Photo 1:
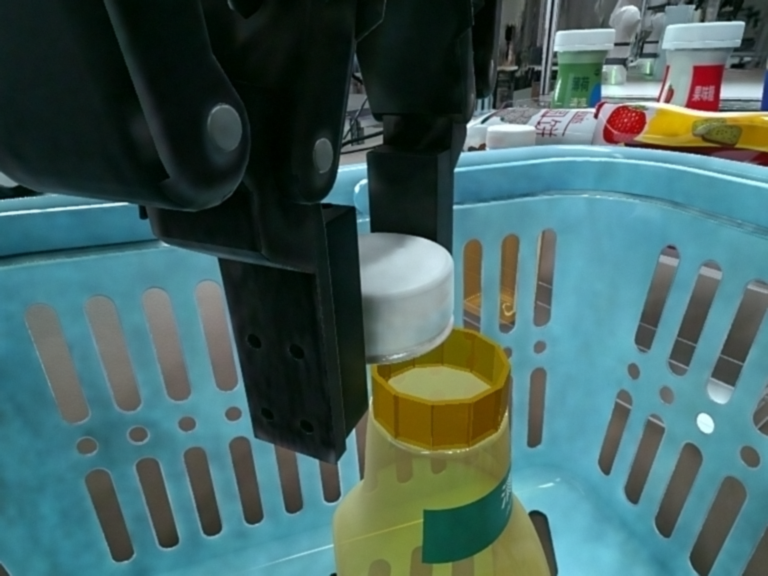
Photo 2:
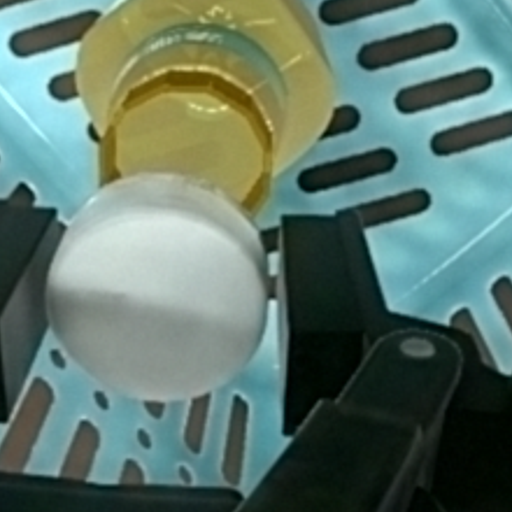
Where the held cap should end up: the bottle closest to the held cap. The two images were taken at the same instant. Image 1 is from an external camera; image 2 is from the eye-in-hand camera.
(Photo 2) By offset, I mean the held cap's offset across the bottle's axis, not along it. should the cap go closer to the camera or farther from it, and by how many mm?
closer to the camera, 18.3 mm

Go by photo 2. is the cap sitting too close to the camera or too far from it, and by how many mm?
too far from the camera, 18.3 mm

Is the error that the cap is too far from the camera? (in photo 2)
Yes
